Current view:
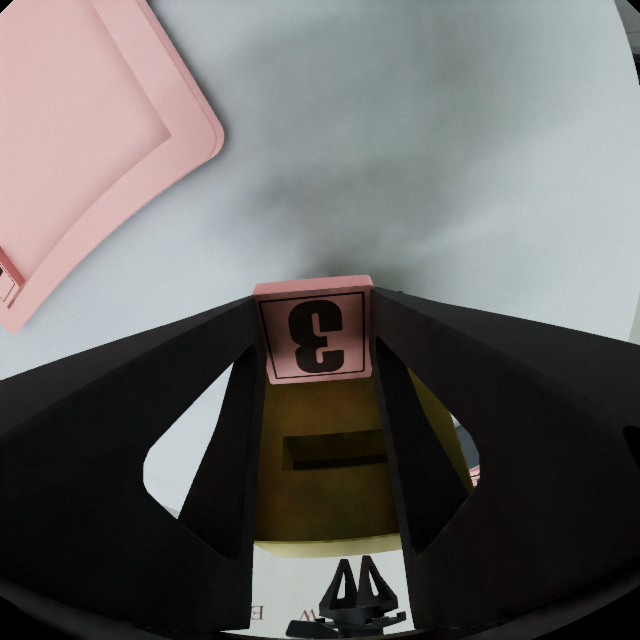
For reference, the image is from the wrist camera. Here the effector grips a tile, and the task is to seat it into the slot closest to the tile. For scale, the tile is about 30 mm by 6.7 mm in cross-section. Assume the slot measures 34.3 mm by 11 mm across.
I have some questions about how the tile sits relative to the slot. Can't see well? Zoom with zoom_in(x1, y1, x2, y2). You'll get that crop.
zoom_in(220, 260, 530, 570)
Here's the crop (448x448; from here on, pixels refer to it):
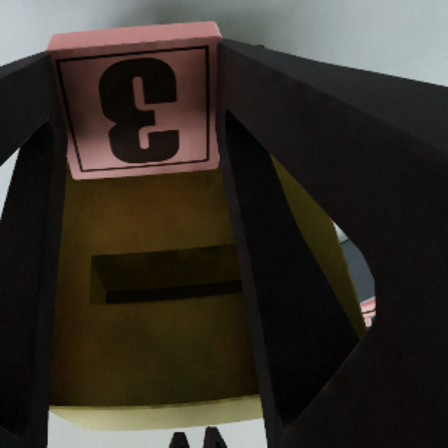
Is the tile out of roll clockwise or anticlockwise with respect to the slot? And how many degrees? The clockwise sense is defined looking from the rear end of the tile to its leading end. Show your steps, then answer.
Across its leading end, its midline runs from [74, 169] to [216, 158]
Matched to the slot, that would run from [74, 168] to [216, 158]
So it's rolled about 1° anticlockwise
Answer: anticlockwise, 1°
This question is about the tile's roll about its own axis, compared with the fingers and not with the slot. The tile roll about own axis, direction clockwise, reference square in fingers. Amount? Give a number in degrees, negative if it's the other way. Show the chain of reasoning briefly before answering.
Across its leading end, its midline runs from [74, 169] to [216, 158]
Square in the fingers, that would run from [74, 168] to [216, 159]
So it's rolled about 1° anticlockwise
Answer: -1
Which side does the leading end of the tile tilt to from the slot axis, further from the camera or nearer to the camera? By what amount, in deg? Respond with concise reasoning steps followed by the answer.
If it were straight, the tile would be seen about 41° from end-on
It's seen about 47° from end-on
Its rear end leans 47 - 41 = 6° further from the camera, so its leading end points nearer to the camera
Answer: nearer, 6°
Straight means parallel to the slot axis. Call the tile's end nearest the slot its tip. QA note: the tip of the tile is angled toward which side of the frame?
Left
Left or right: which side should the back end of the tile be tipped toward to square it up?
Left
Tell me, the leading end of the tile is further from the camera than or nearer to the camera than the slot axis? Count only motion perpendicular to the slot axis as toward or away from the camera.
further
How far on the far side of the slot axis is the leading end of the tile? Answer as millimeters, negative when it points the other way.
22.1
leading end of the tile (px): [144, 164]
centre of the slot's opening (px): [178, 273]
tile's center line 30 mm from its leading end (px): [132, 34]
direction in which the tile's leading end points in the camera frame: [0.07, 0.84, 0.54]
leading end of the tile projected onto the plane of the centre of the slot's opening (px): [148, 187]
